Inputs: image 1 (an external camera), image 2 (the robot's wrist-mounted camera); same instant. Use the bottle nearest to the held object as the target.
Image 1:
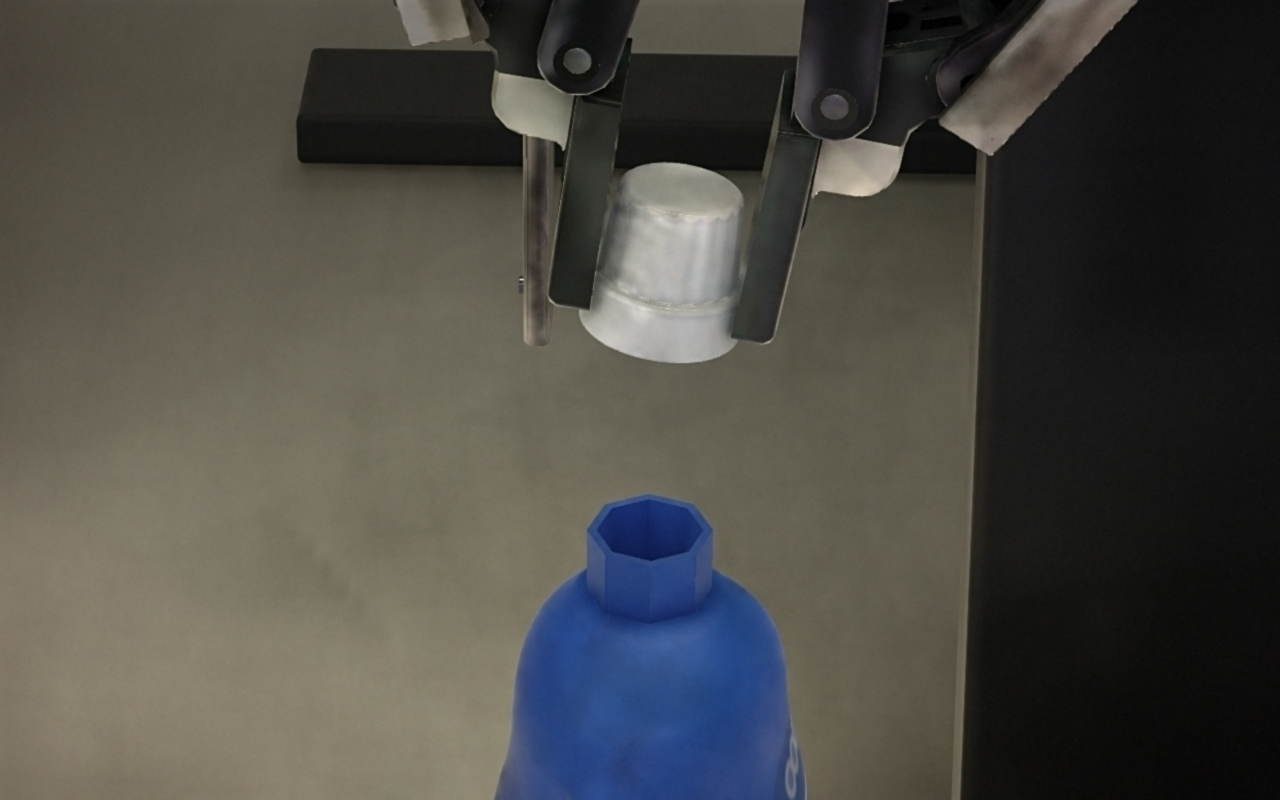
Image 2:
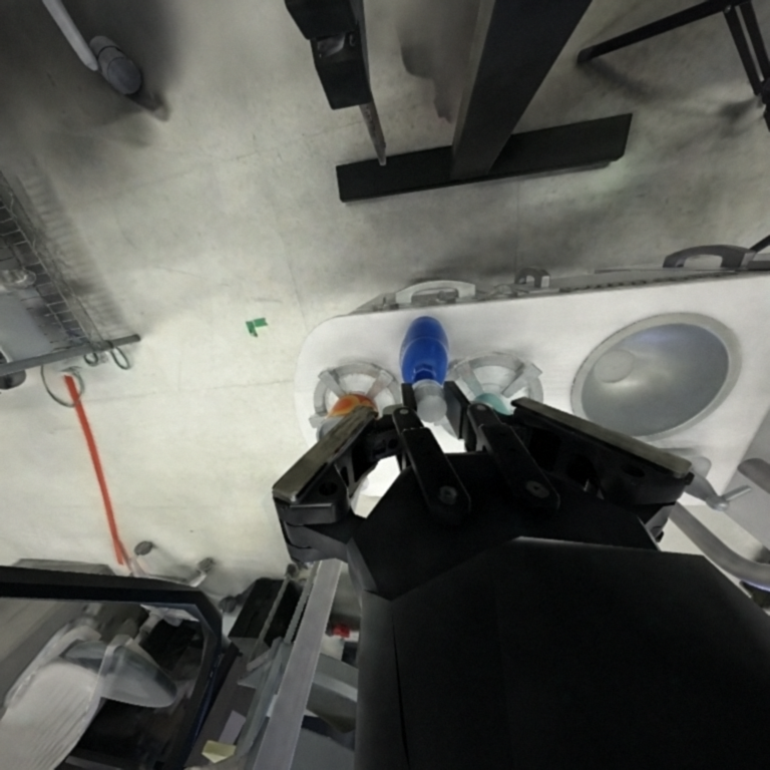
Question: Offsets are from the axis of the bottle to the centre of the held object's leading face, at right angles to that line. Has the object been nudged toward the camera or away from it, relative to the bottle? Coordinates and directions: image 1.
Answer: Away from it
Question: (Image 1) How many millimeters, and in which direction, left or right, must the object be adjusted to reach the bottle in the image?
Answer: 1.3 mm, left
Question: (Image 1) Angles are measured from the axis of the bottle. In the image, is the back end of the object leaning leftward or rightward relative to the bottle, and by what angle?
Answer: Rightward, 9°
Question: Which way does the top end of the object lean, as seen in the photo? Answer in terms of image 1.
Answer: Right
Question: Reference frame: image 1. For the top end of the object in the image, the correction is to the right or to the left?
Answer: left
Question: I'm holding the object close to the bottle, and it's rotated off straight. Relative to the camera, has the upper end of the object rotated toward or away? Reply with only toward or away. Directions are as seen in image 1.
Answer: away
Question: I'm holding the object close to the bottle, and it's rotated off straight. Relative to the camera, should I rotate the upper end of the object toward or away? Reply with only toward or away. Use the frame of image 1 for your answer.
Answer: toward
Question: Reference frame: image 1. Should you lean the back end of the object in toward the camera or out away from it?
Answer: toward
